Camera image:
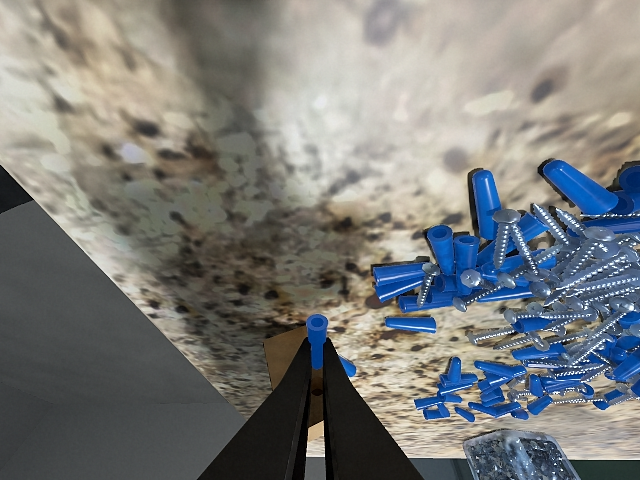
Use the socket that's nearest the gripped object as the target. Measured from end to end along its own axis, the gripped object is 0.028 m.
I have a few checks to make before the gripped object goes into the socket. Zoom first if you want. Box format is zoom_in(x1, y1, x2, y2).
zoom_in(270, 300, 370, 400)
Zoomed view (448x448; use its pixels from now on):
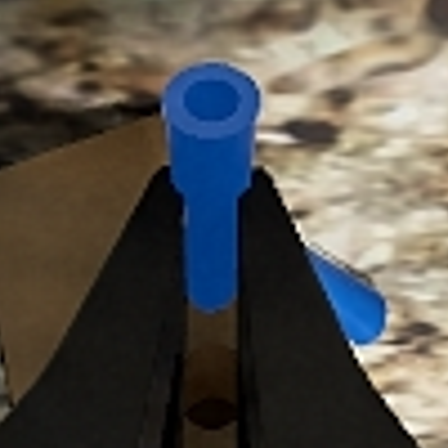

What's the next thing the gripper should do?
Swing the gripped object's rear end 12° nearer to the camera, pivoting on its leading end. Shift the gripped object 3 mm nearer to the camera. Then push it straight in.

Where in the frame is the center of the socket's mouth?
[213, 385]

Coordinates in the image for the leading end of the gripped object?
[211, 293]

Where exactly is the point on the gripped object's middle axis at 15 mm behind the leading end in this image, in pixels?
[211, 195]

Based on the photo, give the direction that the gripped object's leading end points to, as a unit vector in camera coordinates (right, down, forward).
[-0.01, 0.90, 0.43]

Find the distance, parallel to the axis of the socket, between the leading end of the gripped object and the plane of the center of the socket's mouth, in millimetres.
17 mm

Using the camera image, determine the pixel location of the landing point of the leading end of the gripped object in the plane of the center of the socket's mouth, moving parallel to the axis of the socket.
[211, 356]

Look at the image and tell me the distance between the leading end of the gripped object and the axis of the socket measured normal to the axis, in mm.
3
